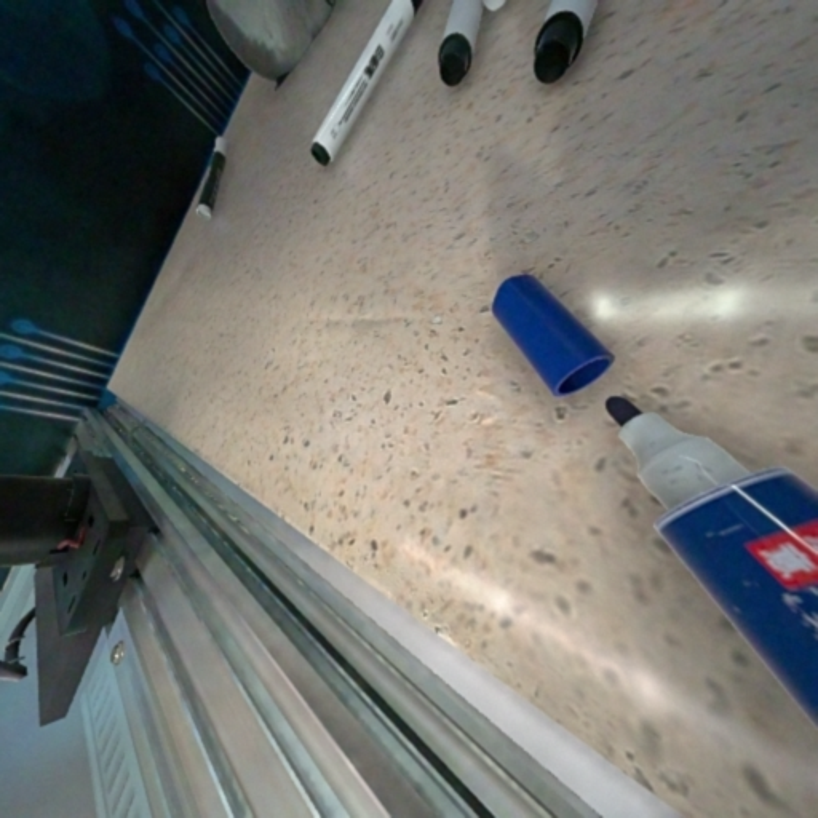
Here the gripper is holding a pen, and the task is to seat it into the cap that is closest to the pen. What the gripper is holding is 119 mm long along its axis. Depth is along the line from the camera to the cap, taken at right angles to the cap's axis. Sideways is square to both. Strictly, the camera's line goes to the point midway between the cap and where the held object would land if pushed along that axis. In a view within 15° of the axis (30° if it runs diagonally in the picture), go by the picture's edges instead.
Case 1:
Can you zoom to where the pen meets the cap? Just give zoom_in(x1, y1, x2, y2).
zoom_in(470, 250, 790, 570)
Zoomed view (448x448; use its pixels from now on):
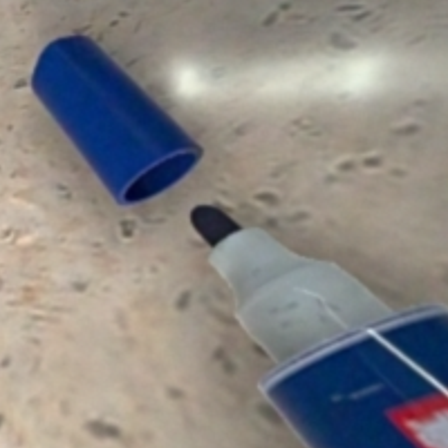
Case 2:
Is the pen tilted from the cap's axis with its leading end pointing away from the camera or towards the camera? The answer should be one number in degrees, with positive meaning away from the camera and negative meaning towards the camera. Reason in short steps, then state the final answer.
If it were straight, the pen would be seen about 76° from end-on
It's seen about 63° from end-on
Its rear end leans 76 - 63 = 13° towards the camera, so its leading end points away from the camera
Answer: 13
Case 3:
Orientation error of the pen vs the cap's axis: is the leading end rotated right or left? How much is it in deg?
left, 4 degrees
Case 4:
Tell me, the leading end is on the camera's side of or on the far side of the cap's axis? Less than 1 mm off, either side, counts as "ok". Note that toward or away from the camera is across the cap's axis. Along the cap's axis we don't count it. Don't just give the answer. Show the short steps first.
Leading end at (195, 207), cap at (158, 178)
Gap along the axis ≈ 8.7 mm
Pushed straight in, it lands at (158, 166)
Its miss has a component of 10.4 px towards the camera
Scale that way ≈ 2.09 px/mm
Offset = 10.4 / 2.09 = 5.0 mm
Answer: camera's side
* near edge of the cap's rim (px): (150, 168)
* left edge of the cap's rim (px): (126, 200)
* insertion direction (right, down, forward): [-0.33, -0.80, 0.51]
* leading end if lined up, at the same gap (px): (193, 218)
